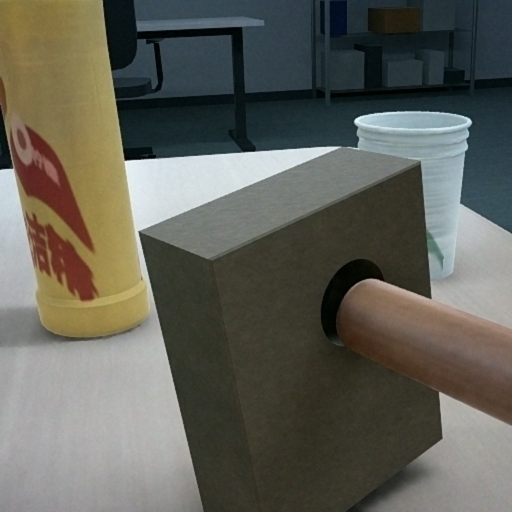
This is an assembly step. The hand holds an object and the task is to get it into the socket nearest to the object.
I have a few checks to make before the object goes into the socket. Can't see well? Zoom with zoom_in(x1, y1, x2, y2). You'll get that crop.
zoom_in(262, 230, 512, 480)
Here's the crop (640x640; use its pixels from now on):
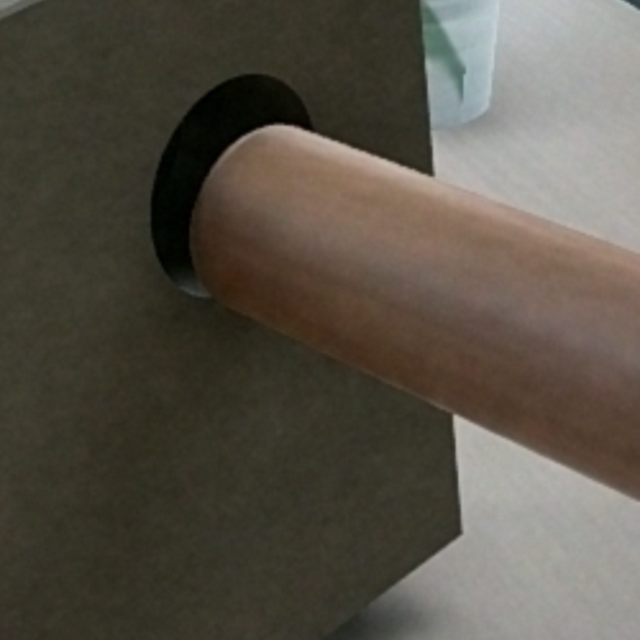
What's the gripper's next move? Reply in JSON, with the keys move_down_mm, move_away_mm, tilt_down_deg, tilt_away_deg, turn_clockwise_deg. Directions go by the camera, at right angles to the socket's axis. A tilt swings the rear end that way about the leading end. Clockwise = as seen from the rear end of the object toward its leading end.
{"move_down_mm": -2.4, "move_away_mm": -2.7, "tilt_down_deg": -1, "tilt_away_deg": 0, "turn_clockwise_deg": 0}
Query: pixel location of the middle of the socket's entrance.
(235, 186)
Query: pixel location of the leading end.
(252, 212)
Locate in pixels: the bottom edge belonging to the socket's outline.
(194, 295)
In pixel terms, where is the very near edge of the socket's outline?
(161, 157)
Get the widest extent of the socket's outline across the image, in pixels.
231
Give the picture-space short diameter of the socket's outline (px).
153
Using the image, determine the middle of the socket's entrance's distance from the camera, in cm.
27.2 cm
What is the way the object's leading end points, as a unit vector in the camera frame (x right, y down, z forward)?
[-0.61, -0.24, 0.75]
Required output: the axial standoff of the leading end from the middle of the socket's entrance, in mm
1.9
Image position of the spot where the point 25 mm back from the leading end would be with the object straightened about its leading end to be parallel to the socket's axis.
(400, 270)
